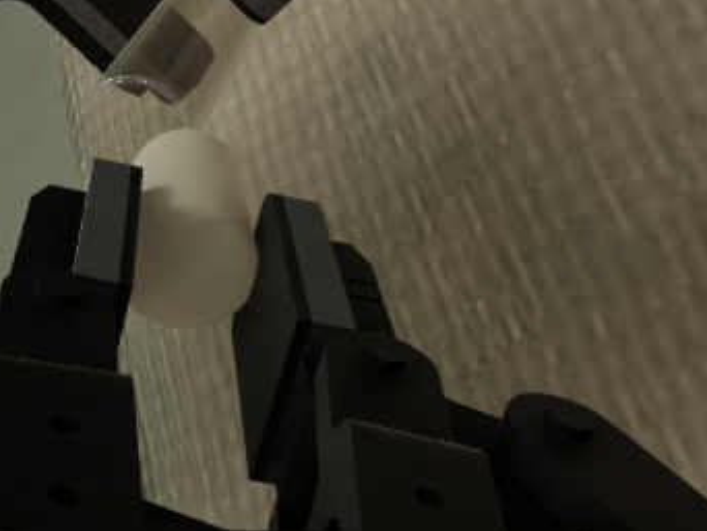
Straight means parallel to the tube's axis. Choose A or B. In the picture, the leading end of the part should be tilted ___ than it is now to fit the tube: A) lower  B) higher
B
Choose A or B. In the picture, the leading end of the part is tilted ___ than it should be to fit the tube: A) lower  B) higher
A
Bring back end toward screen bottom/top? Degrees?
Toward screen bottom, 4°
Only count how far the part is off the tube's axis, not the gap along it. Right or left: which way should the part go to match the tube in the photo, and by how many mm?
Left, 13.9 mm
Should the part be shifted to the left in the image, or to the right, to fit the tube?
It should be shifted to the left.
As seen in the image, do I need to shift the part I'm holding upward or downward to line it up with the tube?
downward
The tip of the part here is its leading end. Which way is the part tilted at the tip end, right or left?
Left
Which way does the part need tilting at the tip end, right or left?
Right
